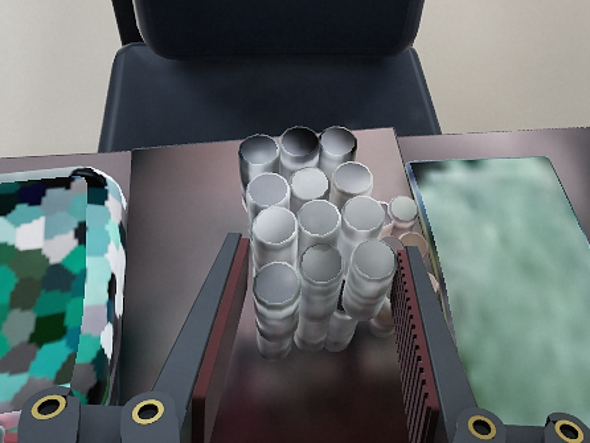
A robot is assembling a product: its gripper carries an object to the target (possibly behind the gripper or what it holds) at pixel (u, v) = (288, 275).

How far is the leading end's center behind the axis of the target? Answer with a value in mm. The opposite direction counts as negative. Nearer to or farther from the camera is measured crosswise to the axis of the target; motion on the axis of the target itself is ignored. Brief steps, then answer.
Leading end at (309, 250), target at (288, 275)
Gap along the axis ≈ 48.2 mm
Pushed straight on, it lands at (303, 295)
Its miss has a component of 18.7 px toward the viewer
Scale that way ≈ 1.94 px/mm
Offset = 18.7 / 1.94 = 9.6 mm
So: -9.6
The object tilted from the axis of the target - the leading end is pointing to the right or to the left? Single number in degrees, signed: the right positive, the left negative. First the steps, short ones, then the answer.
Leading end at (309, 250)
30 mm back along its center line: (313, 215)
If it were straight, that would be at (314, 215)
The difference has a component of 1.6 px to the left
At about 2.63 px/mm, that's 1.6 / 2.63 = 0.6 mm
Its back end leans asin(0.6 / 30) = 1° that way, so its leading end points to the right
So: 1
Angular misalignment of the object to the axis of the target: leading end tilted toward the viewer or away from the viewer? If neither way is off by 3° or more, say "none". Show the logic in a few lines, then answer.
If it were straight, the object would be seen about 26° from end-on
It's seen about 26° from end-on
Its back end leans 26 - 26 = 0°
So: none
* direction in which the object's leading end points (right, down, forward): [-0.12, 0.62, 0.77]
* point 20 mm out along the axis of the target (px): (289, 257)
